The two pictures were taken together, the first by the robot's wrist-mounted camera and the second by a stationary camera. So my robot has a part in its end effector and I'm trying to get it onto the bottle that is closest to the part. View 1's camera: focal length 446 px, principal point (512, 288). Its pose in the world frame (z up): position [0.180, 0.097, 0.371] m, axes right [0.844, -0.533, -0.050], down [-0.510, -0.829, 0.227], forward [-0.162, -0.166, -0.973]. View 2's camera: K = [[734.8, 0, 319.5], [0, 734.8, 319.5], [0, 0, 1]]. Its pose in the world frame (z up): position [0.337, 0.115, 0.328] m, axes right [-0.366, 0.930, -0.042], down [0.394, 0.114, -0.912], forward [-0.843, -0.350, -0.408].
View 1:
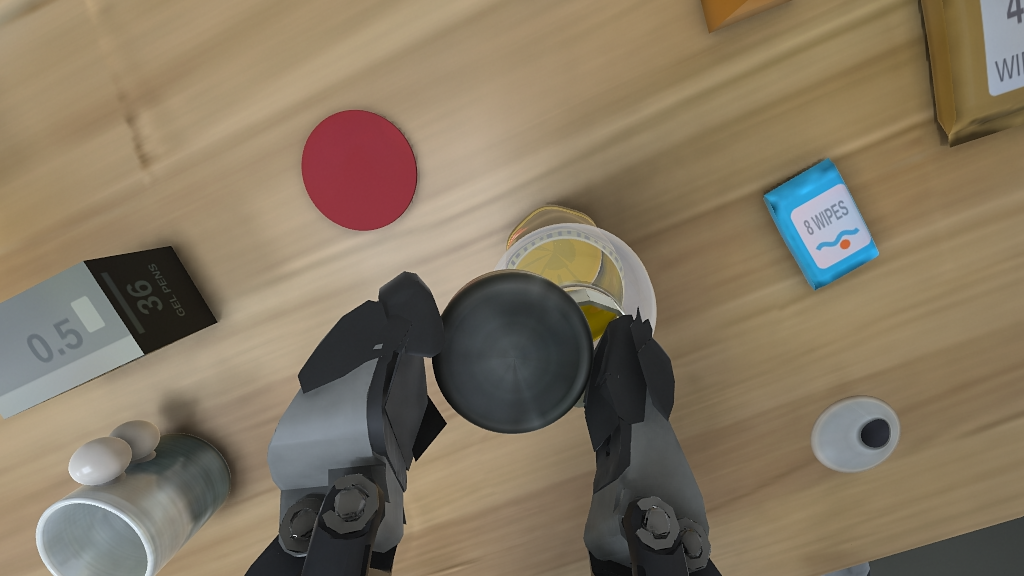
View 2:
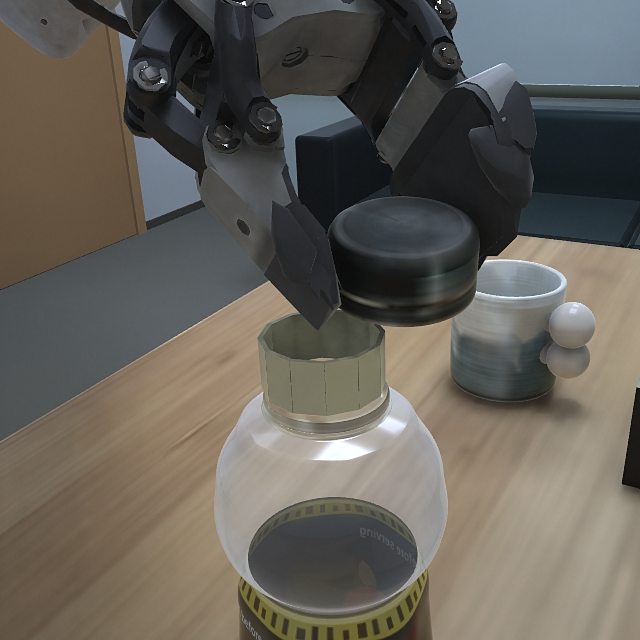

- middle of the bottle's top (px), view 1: (583, 355)
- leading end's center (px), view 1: (510, 341)
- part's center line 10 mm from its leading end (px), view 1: (512, 349)
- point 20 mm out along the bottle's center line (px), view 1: (591, 383)
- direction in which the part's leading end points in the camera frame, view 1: [-0.05, -0.09, 1.00]
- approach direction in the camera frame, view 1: [0.05, -0.23, 0.97]
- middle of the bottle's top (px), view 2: (321, 334)
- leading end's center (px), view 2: (400, 286)
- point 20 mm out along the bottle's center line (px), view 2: (318, 266)
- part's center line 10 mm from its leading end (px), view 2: (401, 255)
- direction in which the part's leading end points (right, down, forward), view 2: [0.04, 0.83, 0.56]
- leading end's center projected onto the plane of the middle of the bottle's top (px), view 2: (400, 321)
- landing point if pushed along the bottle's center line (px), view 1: (512, 329)

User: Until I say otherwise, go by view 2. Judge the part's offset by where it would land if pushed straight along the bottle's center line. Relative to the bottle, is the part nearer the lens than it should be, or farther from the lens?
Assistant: Farther

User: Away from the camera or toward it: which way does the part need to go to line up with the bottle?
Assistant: toward

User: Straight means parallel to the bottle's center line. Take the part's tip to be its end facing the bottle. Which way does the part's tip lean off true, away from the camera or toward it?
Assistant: Away

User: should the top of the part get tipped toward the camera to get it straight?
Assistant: no

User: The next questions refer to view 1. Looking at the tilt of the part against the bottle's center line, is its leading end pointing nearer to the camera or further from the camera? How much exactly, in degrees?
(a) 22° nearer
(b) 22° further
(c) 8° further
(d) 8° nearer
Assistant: c

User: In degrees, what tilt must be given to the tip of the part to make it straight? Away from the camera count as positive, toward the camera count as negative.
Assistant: -8°

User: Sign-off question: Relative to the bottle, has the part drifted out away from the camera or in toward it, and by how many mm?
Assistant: In toward the camera, 10.3 mm

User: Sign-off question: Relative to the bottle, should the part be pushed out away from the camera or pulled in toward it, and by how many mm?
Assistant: Out away from the camera, 10.3 mm
